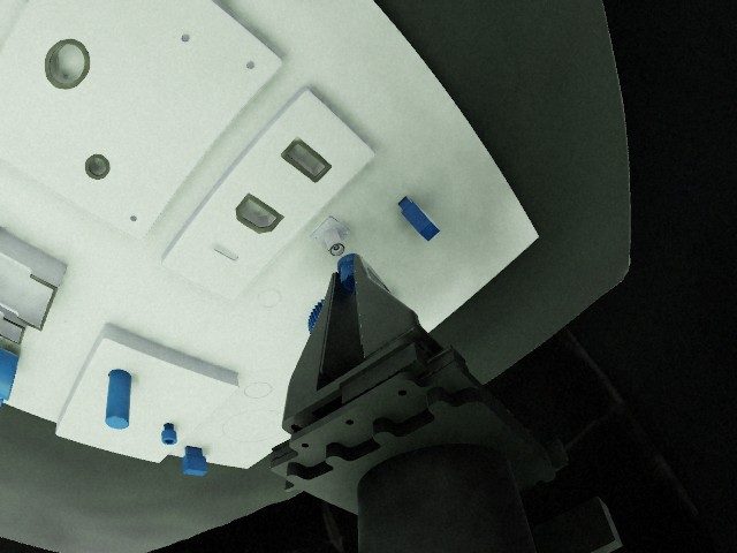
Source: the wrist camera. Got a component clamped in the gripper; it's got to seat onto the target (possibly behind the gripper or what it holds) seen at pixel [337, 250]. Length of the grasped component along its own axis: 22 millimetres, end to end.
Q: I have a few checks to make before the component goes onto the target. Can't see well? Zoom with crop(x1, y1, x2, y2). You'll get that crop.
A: crop(280, 200, 400, 320)
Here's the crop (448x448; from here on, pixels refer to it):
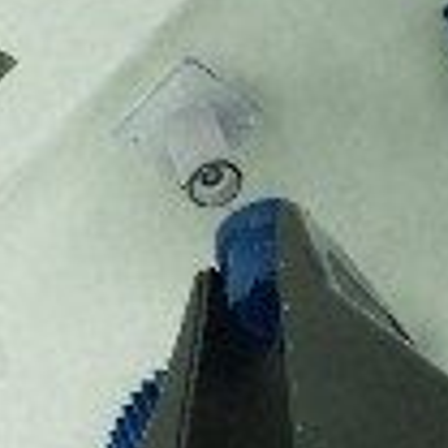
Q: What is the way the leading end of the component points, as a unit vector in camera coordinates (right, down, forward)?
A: [-0.20, -0.65, 0.73]
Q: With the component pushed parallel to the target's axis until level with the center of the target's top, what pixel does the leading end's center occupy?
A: (242, 190)
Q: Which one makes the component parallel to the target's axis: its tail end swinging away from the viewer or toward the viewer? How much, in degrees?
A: away, 2 deg
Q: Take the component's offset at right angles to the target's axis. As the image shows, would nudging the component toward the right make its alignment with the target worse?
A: Yes
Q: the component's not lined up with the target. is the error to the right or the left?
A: to the right
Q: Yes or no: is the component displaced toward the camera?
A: No
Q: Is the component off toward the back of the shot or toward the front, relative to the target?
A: Toward the back
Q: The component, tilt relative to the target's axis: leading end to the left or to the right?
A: right
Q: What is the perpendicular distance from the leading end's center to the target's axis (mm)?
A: 4 mm
